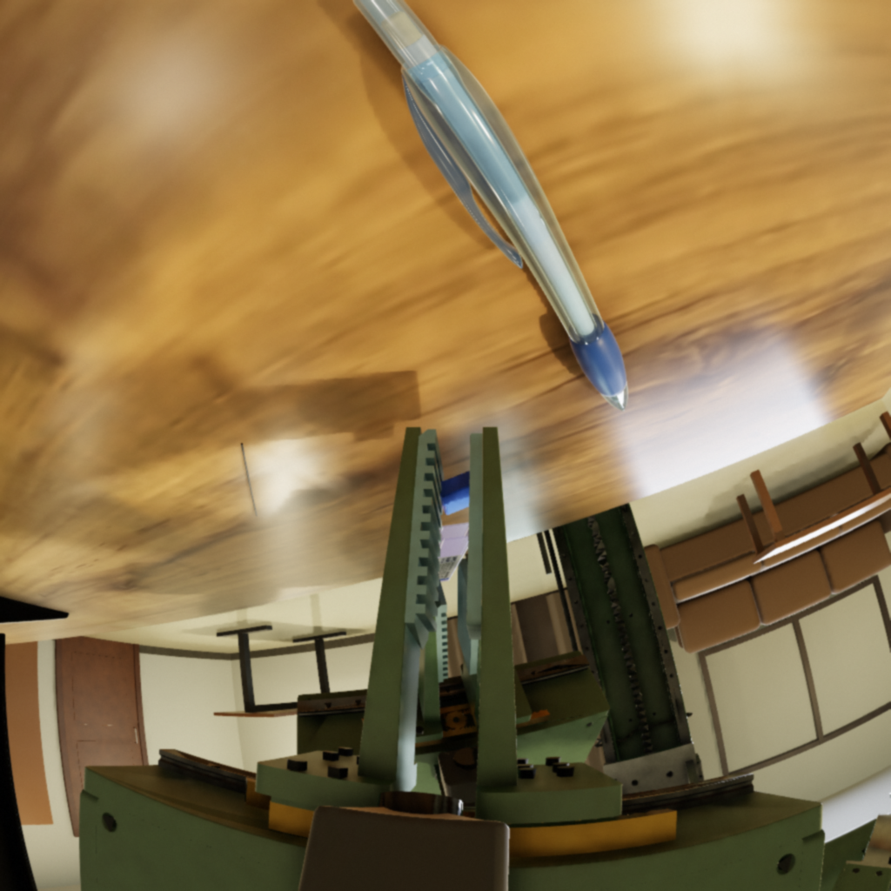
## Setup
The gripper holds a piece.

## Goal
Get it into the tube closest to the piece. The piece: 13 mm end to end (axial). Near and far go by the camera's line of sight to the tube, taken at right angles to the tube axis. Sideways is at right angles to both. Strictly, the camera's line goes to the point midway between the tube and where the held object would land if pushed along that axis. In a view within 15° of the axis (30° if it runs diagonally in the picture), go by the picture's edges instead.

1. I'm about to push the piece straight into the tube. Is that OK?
No. Tilt the piece's rear end 12 degrees right and 4 degrees closer to the camera, pivoting on its leading end. Turn it 13 degrees clockwise, as seen from its rear end. Shift the piece 2 mm right and 5 mm closer to the camera. Then push it straight in.
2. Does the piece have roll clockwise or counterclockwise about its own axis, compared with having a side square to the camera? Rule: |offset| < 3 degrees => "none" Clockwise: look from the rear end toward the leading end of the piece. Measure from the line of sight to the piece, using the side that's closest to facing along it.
counterclockwise
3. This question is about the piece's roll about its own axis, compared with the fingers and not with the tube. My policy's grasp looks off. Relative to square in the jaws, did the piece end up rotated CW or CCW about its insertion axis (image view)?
CCW
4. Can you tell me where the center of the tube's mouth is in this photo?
x=457, y=531
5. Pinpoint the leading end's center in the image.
x=458, y=505
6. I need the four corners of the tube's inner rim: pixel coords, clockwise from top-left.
x=441, y=527, x=471, y=523, x=474, y=534, x=443, y=539
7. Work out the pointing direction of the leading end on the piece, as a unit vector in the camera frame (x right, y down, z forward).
[0.08, 0.58, 0.81]
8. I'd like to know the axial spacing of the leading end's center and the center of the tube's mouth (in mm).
7 mm
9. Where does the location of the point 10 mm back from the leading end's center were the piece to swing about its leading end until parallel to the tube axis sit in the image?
x=463, y=492
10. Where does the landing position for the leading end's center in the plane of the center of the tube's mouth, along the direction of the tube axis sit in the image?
x=456, y=513
